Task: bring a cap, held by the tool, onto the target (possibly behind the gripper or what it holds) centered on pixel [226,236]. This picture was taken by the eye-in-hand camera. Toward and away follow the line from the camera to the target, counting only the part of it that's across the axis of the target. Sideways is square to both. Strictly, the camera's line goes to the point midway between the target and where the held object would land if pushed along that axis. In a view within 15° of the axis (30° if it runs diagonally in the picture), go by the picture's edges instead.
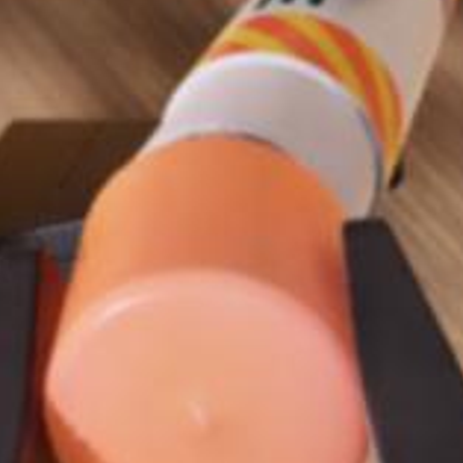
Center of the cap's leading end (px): (217, 261)
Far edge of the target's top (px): (178, 322)
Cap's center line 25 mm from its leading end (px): (205, 425)
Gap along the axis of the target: 5 mm
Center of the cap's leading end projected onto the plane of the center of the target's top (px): (230, 237)
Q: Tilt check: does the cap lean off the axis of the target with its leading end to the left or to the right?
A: Left
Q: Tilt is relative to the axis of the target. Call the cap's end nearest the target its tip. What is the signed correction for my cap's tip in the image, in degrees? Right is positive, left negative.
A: 13°
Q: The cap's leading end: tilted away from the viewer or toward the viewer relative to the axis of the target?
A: Away
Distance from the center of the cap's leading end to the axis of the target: 0 mm
